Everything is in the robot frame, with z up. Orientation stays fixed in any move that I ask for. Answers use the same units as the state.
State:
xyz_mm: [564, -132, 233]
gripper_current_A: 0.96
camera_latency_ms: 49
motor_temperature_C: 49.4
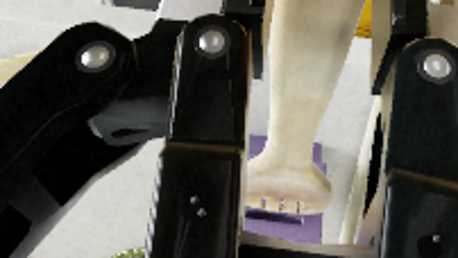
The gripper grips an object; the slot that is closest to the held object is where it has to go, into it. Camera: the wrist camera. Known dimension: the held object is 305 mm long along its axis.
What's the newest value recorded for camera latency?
49 ms
